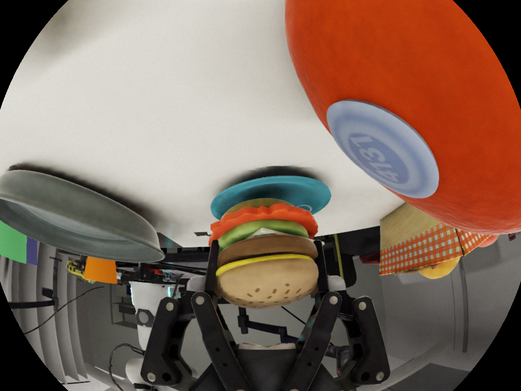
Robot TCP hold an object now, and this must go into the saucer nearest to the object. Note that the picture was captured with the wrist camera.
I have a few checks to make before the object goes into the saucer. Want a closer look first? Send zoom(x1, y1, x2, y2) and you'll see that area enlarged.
zoom(120, 100, 410, 390)
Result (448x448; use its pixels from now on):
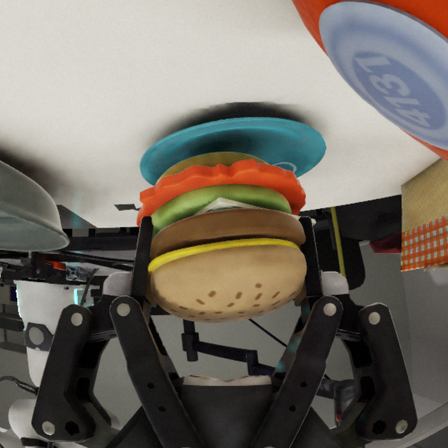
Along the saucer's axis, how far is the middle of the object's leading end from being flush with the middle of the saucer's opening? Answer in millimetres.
10.2 mm
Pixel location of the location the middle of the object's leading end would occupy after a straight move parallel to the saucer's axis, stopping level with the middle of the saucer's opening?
[214, 168]
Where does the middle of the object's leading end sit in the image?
[216, 187]
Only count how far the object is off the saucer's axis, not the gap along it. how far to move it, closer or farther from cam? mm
farther, 3.7 mm
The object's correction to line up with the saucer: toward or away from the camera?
Away
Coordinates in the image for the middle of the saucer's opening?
[236, 168]
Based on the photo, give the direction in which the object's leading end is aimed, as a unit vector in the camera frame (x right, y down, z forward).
[-0.11, -0.75, 0.65]
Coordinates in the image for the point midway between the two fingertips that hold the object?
[226, 216]
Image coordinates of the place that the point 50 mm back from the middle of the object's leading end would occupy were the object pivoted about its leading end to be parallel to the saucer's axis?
[226, 287]
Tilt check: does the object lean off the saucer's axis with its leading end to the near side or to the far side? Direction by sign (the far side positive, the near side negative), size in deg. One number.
+15
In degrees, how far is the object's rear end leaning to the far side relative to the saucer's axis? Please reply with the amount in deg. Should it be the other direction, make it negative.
-15
